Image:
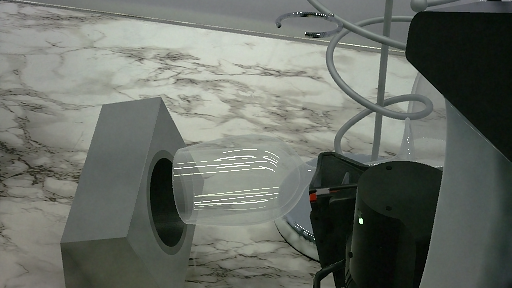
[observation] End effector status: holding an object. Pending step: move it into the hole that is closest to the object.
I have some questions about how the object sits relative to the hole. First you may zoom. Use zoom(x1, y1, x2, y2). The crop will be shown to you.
zoom(140, 58, 370, 288)
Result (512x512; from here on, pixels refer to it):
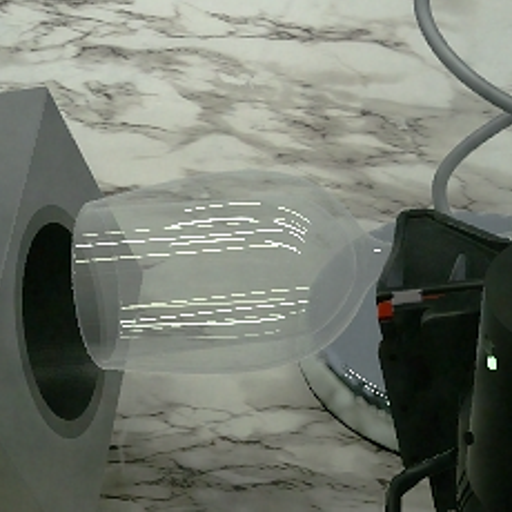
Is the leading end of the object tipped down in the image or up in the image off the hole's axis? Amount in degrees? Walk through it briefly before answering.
Leading end at (96, 285)
50 mm back along its center line: (234, 271)
If it were straight, that would be at (230, 271)
The difference has a component of 0.9 px down in the image
At about 2.9 px/mm, that's 0.9 / 2.9 = 0.3 mm
Its tail end leans asin(0.3 / 50) = 0° that way
Answer: 0°
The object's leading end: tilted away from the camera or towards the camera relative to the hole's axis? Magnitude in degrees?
5° towards
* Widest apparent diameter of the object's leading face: 167 px
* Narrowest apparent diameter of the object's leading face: 47 px
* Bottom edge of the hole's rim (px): (72, 420)
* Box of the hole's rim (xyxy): [22, 222, 100, 419]
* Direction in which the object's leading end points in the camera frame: [-0.97, 0.10, 0.20]
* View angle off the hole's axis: 68°
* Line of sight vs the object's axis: 74°
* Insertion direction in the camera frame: [-0.95, 0.11, 0.29]
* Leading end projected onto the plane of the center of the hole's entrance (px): (61, 289)
